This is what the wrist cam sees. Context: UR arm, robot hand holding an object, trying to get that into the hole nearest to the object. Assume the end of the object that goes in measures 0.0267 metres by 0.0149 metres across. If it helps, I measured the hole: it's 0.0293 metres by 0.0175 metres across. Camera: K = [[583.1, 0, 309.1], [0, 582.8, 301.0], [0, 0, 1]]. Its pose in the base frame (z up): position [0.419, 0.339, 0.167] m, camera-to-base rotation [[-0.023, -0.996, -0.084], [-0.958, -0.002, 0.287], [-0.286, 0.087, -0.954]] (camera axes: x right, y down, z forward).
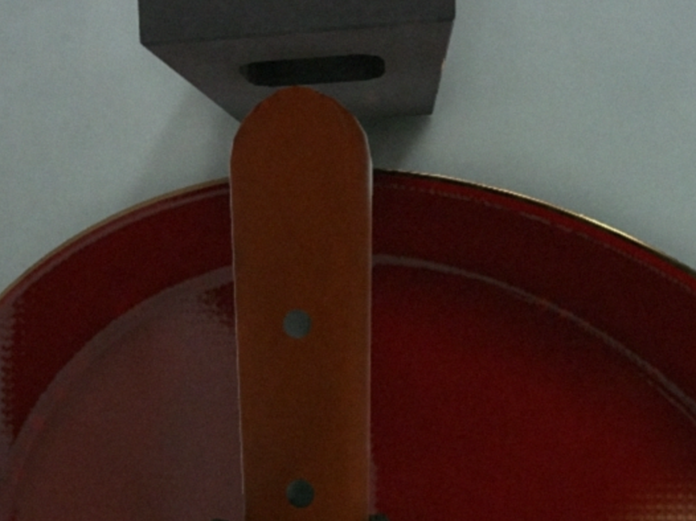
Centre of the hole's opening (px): (312,71)
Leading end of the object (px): (300,100)
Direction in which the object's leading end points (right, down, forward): [-0.02, -1.00, 0.00]
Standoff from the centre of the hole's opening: 8 mm
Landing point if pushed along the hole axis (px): (299,59)
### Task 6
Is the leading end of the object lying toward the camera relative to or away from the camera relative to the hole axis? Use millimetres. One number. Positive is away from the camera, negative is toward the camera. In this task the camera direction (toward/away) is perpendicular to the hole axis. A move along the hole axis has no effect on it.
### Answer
-8
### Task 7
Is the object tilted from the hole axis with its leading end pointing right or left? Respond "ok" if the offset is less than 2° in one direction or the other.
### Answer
ok
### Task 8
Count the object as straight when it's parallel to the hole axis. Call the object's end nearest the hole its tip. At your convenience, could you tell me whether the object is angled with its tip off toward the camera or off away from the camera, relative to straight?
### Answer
Away
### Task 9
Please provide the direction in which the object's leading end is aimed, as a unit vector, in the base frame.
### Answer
[1.00, 0.02, -0.09]
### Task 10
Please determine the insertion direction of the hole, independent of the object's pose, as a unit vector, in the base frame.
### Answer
[1.00, 0.00, 0.00]
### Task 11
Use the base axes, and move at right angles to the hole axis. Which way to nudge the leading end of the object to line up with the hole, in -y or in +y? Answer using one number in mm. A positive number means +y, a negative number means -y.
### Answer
0
